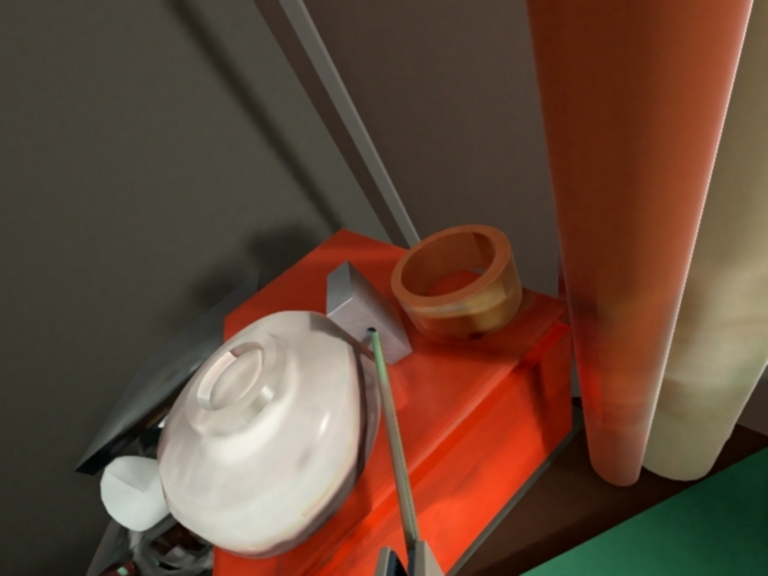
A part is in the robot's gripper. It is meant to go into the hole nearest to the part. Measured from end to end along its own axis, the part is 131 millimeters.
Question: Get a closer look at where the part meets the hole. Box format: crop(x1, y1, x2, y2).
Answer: crop(340, 290, 440, 390)
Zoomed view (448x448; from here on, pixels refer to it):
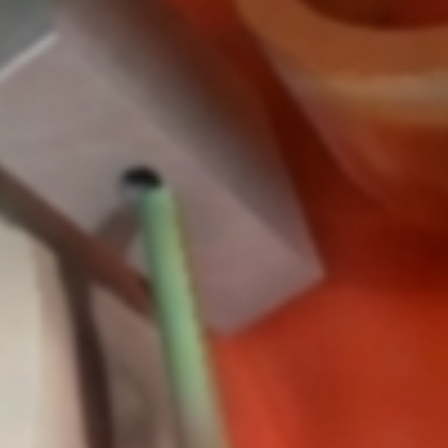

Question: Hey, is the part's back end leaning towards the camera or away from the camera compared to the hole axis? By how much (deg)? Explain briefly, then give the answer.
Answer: Leading end at (158, 200)
30 mm back along its center line: (191, 381)
If it were straight, that would be at (190, 354)
The difference has a component of 30.9 px away from the camera
At about 4.55 px/mm, that's 30.9 / 4.55 = 6.8 mm
Its back end leans asin(6.8 / 30) = 13° that way, so its leading end points towards the camera
=> 13° away

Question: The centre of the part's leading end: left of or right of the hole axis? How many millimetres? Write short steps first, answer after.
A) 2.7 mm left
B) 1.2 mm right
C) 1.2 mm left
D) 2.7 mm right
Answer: Leading end at (158, 200), hole at (138, 184)
Gap along the axis ≈ 6.6 mm
Pushed straight in, it lands at (152, 171)
Its miss has a component of 16.5 px right
Scale that way ≈ 6.13 px/mm
Offset = 16.5 / 6.13 = 2.7 mm
=> D

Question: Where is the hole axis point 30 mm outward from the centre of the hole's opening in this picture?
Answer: (166, 330)

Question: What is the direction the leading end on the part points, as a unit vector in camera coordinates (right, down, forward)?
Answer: [-0.18, -0.72, 0.67]

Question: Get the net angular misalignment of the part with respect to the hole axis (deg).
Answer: 13
